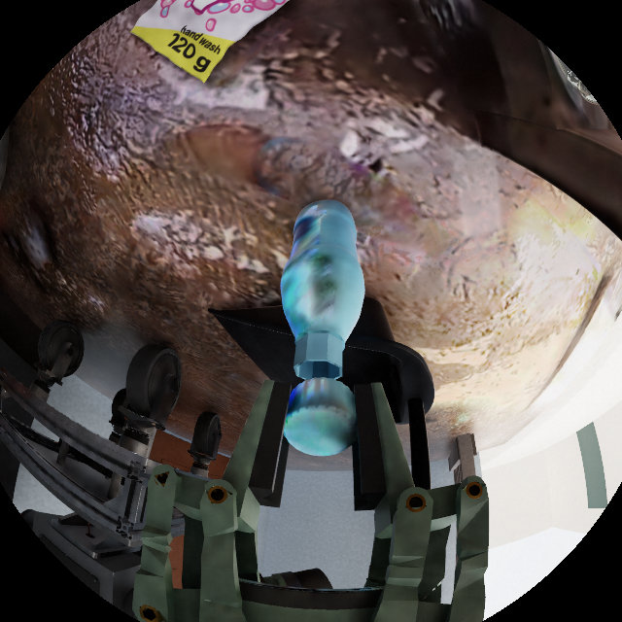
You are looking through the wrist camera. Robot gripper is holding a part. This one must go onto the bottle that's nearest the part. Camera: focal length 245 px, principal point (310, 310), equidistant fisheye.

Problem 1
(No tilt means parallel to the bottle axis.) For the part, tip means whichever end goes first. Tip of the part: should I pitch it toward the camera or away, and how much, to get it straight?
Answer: Toward, 30.6°
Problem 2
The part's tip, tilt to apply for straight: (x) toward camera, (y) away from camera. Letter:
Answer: x
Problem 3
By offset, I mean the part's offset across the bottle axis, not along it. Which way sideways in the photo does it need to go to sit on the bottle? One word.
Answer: left
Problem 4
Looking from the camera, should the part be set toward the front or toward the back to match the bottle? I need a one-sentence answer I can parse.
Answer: It should be set toward the back.
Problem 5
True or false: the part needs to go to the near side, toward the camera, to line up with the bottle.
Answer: False
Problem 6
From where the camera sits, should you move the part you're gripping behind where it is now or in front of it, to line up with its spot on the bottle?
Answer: Behind
